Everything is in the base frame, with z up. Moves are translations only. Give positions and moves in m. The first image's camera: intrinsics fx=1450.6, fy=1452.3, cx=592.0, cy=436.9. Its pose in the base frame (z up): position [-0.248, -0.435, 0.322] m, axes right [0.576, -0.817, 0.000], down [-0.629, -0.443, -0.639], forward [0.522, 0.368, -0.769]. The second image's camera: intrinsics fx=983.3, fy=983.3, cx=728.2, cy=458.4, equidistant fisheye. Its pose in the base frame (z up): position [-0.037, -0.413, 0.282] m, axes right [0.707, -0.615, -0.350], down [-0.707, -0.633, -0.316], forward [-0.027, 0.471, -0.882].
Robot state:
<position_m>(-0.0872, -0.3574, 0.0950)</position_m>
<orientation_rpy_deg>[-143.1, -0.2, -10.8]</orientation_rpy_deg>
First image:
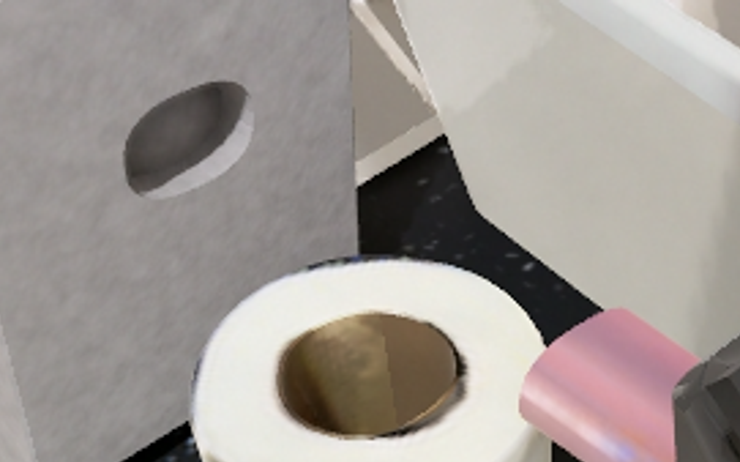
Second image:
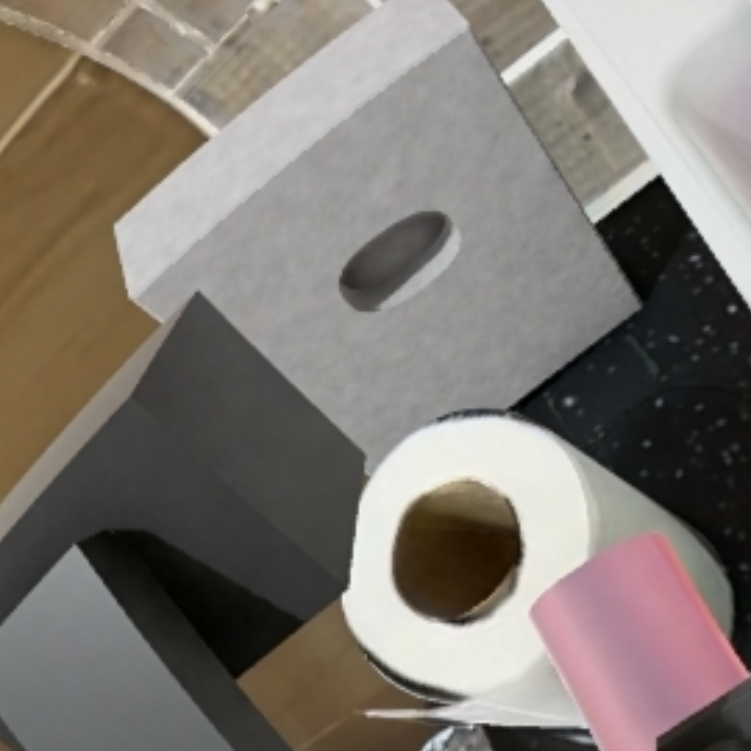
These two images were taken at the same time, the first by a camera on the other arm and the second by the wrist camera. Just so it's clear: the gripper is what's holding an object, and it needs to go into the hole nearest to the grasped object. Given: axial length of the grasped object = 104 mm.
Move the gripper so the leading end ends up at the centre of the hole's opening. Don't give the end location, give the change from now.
(0.0095, 0.1240, -0.0046)

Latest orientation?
[-143.1, -0.2, -10.8]
